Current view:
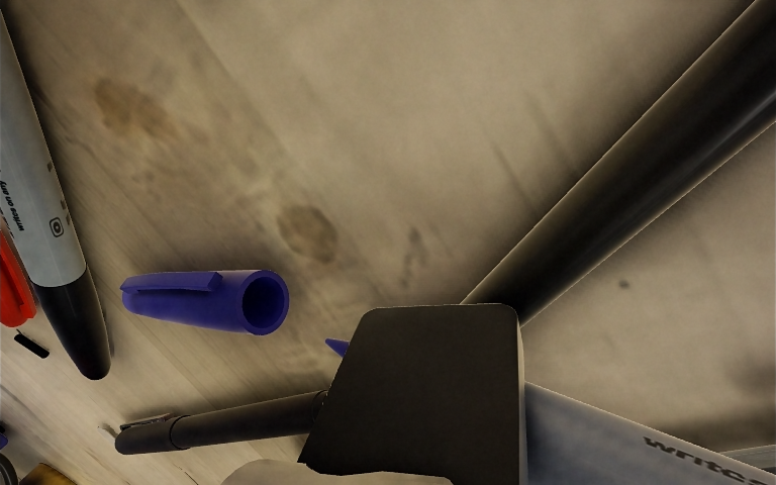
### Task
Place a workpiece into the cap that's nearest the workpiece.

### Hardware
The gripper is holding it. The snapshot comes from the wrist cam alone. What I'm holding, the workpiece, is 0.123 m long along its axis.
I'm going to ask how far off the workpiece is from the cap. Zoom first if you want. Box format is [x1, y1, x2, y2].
[220, 240, 390, 410]
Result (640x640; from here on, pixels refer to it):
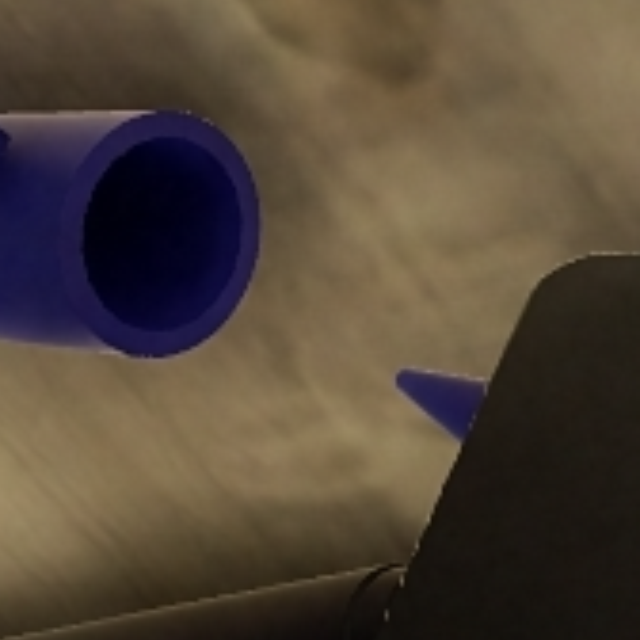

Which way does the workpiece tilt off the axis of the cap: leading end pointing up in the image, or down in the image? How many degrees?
11.6 degrees up

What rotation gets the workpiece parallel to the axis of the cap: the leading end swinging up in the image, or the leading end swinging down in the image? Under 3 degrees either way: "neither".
down

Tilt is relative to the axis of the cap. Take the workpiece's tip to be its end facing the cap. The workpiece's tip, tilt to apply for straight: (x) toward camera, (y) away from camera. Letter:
x

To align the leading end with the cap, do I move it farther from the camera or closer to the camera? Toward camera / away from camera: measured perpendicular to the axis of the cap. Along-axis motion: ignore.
closer

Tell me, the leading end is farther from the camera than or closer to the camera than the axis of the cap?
farther
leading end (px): (401, 378)
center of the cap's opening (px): (165, 233)
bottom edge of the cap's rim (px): (151, 332)
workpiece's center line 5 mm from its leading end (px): (470, 409)
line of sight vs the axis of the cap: 37.7 degrees
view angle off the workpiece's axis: 43.9 degrees
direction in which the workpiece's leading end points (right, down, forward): [-0.73, -0.13, 0.67]
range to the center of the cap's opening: 8.2 cm
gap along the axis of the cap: 9.3 mm
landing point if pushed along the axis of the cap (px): (270, 362)
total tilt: 12.3 degrees
